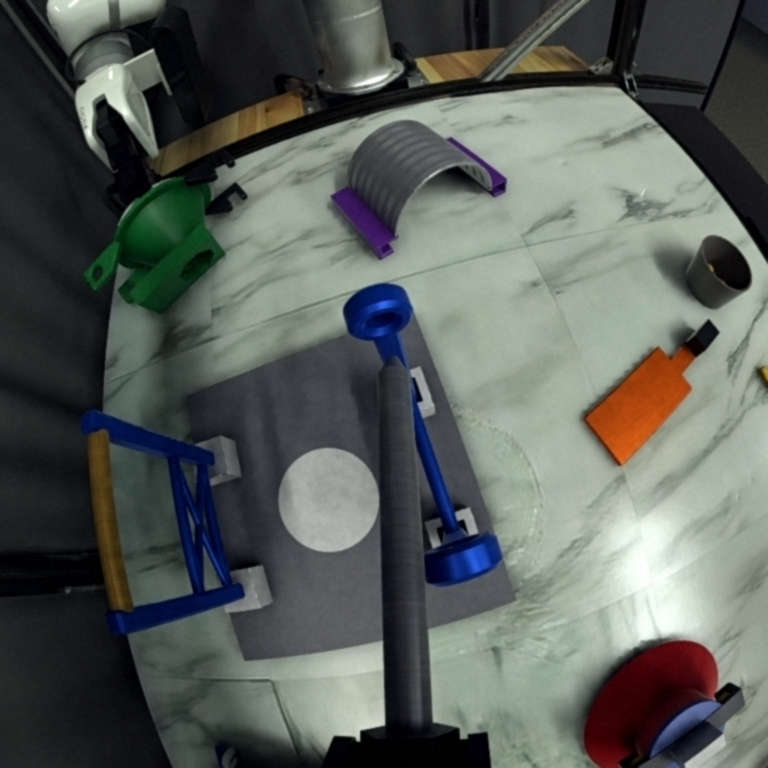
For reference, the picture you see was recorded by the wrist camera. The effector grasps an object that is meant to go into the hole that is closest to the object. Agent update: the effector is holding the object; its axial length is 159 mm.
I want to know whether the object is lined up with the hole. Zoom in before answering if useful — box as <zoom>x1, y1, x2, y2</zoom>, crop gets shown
<zoom>320, 270, 510, 460</zoom>
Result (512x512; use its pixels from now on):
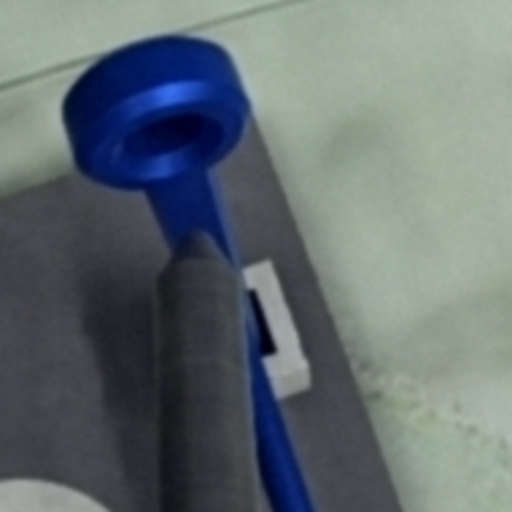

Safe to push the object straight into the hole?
Not yet. Tilt the object's tail end 11° right and 21° to the far side, pivoting on its leading end. Then slide it straight in.
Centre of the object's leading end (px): (195, 238)
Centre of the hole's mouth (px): (168, 147)
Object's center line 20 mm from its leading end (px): (201, 349)
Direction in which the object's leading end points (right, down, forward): [-0.02, -0.77, 0.64]
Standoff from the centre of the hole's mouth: 15.5 mm
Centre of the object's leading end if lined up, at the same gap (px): (199, 237)
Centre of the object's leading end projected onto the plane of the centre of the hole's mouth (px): (164, 148)
